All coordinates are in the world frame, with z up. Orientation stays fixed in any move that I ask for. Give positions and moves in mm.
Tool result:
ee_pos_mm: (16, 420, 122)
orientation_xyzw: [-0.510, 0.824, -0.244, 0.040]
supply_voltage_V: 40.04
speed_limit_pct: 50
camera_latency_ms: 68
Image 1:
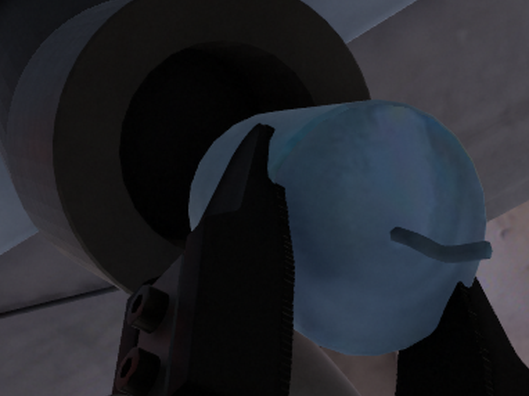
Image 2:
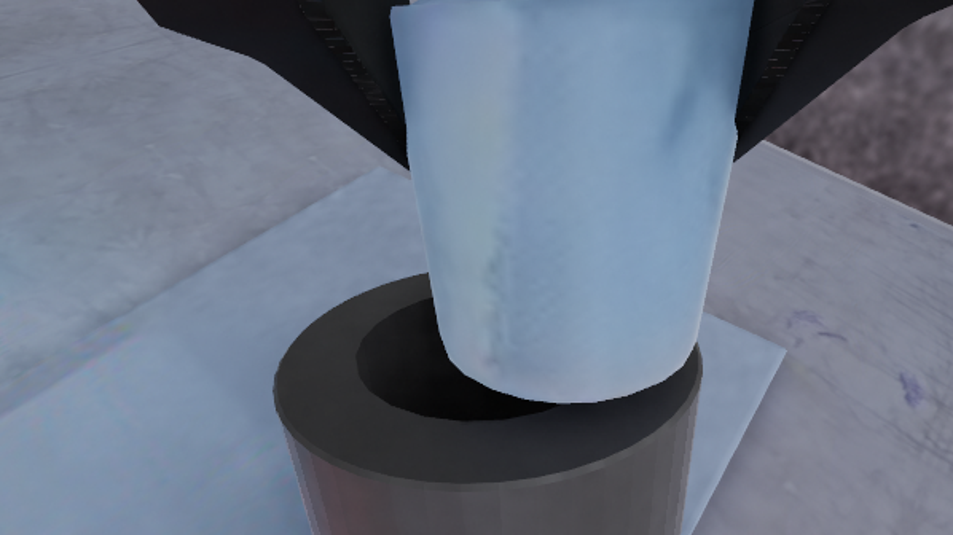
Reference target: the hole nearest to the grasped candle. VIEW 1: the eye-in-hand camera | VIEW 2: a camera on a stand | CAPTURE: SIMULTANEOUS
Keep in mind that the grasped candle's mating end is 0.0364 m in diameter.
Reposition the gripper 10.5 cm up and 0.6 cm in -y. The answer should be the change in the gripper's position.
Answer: (0, -6, 105)
